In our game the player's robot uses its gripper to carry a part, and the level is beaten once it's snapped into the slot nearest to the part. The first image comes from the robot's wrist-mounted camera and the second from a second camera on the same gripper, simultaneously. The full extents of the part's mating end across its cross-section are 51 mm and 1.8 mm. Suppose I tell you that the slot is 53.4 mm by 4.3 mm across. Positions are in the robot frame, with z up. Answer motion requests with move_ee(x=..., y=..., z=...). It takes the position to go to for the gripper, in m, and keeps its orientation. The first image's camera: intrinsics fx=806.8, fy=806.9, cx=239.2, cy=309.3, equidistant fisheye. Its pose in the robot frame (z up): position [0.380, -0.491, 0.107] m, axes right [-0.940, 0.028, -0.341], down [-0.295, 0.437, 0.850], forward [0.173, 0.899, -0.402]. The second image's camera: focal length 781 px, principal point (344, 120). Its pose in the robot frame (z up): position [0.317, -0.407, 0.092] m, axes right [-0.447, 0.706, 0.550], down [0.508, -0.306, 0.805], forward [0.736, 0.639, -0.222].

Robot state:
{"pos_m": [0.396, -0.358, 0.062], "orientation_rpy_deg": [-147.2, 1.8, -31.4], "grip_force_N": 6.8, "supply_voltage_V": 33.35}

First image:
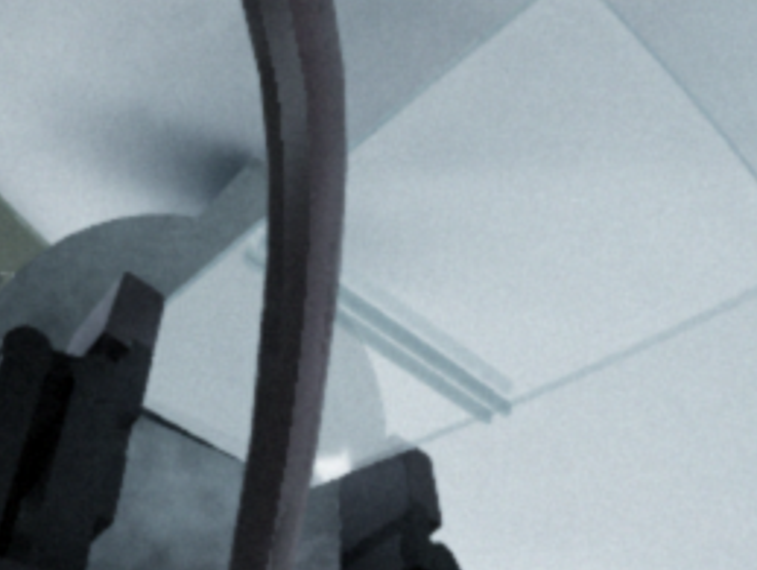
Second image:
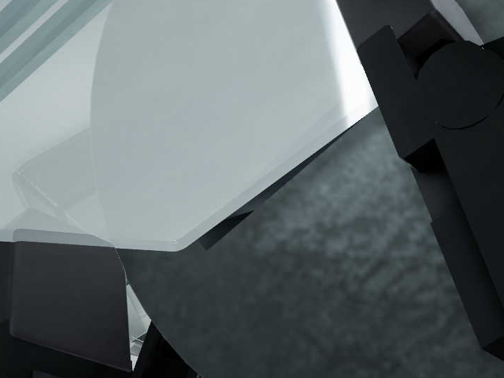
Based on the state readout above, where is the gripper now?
[0.396, -0.358, 0.062]

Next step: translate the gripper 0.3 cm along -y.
move_ee(x=0.396, y=-0.361, z=0.062)

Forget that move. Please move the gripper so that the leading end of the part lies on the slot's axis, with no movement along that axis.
move_ee(x=0.398, y=-0.359, z=0.060)

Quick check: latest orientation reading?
[-147.2, 1.8, -31.4]
